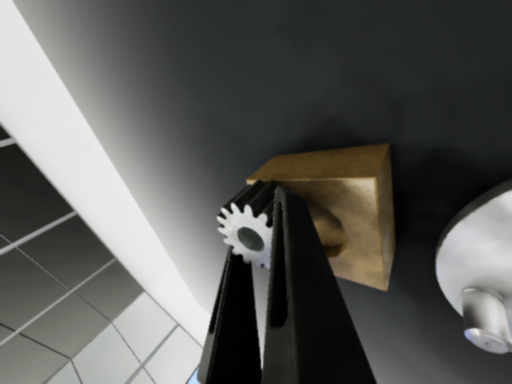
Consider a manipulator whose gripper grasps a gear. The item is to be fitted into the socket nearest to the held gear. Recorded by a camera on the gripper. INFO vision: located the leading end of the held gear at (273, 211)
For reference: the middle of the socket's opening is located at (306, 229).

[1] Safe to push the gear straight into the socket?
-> No. Swing the gear's back end 2° left and 7° away from the camera, pivoting on its leading end. Move the gear 20.8 mm right. Then slide it straight in.

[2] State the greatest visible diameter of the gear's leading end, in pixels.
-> 74

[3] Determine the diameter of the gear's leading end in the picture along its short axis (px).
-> 52

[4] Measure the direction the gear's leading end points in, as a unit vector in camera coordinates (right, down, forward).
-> [0.51, -0.48, 0.72]

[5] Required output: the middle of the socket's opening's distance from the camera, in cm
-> 11.9 cm

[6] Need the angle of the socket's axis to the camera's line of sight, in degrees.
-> 50

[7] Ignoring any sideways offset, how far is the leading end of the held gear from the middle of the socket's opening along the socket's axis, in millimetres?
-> 4.4 mm

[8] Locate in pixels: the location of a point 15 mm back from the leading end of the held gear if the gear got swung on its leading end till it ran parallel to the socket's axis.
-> (258, 228)

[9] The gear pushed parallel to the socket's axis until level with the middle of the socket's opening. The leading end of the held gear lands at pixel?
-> (276, 207)

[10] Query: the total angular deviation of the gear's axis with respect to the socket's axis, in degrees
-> 7

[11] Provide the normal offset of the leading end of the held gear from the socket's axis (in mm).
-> 20.8
